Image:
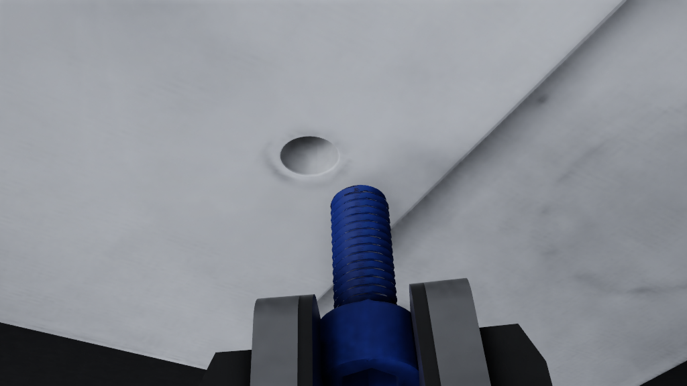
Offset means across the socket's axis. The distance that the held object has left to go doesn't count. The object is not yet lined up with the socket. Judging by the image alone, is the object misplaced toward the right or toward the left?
Toward the right
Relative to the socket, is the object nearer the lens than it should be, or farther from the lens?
Nearer
